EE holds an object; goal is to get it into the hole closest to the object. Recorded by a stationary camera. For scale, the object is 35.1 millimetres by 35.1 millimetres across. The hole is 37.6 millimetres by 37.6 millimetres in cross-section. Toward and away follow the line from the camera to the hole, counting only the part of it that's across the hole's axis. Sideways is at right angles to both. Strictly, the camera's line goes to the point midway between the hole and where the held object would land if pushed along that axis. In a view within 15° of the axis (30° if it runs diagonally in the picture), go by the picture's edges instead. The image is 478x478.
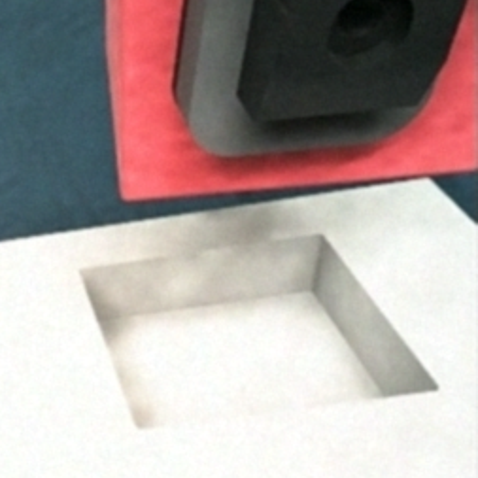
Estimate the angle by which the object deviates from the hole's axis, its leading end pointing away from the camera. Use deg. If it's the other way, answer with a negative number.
4
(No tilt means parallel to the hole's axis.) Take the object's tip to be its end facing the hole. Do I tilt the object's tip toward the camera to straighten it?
Yes.
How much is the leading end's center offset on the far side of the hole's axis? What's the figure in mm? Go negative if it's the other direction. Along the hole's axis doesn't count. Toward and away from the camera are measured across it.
-0.3
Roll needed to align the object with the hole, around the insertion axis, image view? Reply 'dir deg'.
ccw 10
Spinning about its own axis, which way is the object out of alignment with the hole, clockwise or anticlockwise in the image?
It's out clockwise.
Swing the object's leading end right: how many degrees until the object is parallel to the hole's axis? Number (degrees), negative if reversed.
0
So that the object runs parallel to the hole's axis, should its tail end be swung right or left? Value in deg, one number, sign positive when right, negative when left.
0
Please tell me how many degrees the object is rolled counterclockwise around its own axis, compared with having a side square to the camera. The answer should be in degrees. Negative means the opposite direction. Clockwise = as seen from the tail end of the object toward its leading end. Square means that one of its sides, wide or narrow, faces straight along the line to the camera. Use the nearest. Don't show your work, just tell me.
12
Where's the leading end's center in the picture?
(266, 105)
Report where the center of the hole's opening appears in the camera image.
(238, 322)
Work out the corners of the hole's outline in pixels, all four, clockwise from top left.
(78, 269), (321, 233), (441, 390), (136, 430)
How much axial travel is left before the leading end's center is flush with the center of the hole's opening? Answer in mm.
32.4 mm
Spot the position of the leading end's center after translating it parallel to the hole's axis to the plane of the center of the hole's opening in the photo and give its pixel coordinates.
(239, 323)
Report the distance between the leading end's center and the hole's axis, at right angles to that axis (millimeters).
0.3
